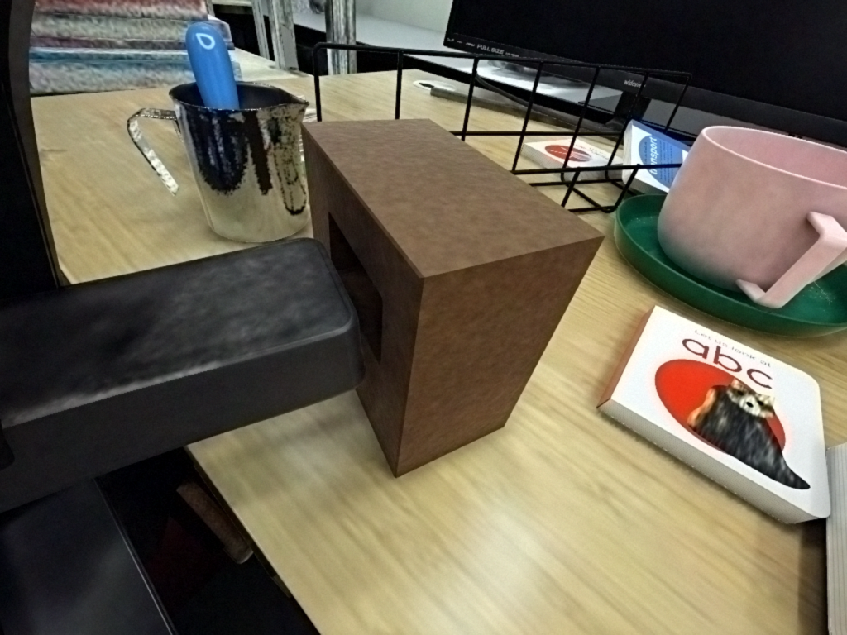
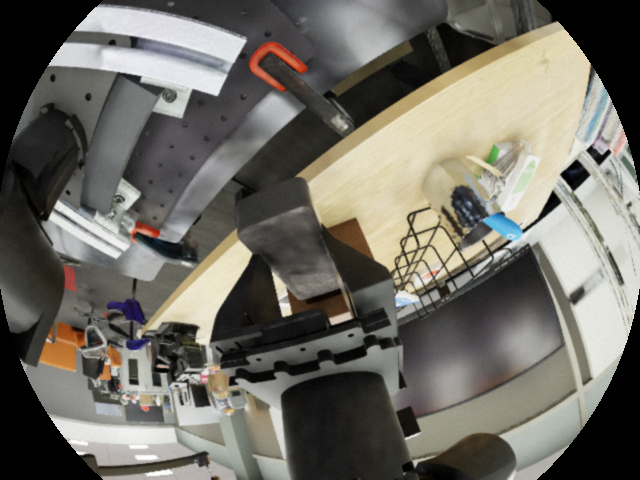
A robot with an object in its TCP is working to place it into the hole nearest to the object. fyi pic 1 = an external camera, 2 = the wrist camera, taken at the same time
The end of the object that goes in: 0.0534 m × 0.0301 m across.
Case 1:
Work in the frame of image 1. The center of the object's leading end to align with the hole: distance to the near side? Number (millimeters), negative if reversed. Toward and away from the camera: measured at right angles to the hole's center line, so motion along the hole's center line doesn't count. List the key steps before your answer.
Image 1: leading end at (345, 304), hole at (352, 283)
Image 2: leading end at (319, 282), hole at (327, 284)
Let g be the gap along the axis, d the offset away from image 1's camera, and s the offset downward in image 1
s ≈ 6.8 mm
In image 1 it looks 3.8 mm out along the axis: 0.97 g + 0.24 d - 0.01 s = 3.8
In image 2 it looks -4.7 mm across the axis (right is positive): 0.93 d - 0.37 s = -4.7
Solving: g = 4.6 mm, d = -2.3 mm
Answer: -2.3
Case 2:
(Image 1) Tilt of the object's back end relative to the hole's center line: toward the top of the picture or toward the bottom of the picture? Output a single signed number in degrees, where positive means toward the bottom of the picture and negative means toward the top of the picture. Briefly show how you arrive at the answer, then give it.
Leading end at (345, 304)
50 mm back along its center line: (185, 346)
If it were straight, that would be at (181, 344)
The difference has a component of 3.6 px toward the bottom of the picture
At about 3.35 px/mm, that's 3.6 / 3.35 = 1.1 mm
Its back end leans asin(1.1 / 50) = 1° that way, so its leading end points toward the top of the picture
Answer: +1
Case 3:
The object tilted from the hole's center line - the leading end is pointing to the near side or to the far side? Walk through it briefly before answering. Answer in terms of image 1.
Leading end at (345, 304)
50 mm back along its center line: (185, 346)
If it were straight, that would be at (181, 344)
The difference has a component of 2.4 px to the far side
At about 0.71 px/mm, that's 2.4 / 0.71 = 3.4 mm
Its back end leans asin(3.4 / 50) = 4° that way, so its leading end points to the near side
Answer: near side
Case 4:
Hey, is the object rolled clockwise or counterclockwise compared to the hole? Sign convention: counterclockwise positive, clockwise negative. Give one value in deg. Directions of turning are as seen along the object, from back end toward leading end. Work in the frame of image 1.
+1
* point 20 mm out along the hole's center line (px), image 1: (295, 296)
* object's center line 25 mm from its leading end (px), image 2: (313, 272)
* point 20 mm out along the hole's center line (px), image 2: (322, 278)
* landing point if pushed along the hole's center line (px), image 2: (320, 283)
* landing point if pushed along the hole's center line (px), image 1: (358, 301)
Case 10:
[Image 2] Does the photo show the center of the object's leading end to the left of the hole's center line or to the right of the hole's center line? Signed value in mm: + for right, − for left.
-6.9
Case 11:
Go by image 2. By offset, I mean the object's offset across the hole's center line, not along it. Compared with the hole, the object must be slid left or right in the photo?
Right
